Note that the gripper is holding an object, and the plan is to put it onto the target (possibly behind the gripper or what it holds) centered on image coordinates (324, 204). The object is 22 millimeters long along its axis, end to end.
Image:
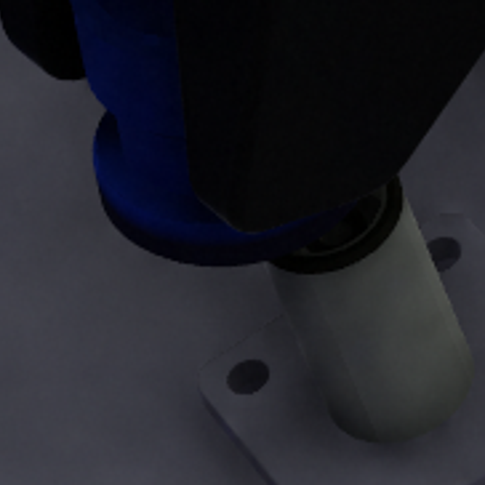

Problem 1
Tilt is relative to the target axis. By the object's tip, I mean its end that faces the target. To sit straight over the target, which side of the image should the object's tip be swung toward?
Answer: Right
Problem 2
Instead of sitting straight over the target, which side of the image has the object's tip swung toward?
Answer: Left
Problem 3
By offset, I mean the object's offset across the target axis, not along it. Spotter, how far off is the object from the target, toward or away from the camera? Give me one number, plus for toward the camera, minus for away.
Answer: +0.8 mm
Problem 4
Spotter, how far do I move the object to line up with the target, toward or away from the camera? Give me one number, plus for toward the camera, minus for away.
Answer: -0.8 mm
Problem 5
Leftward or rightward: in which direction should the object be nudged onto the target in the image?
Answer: Rightward
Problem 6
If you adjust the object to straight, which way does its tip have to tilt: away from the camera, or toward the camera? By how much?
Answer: Away from the camera, 3.8 degrees
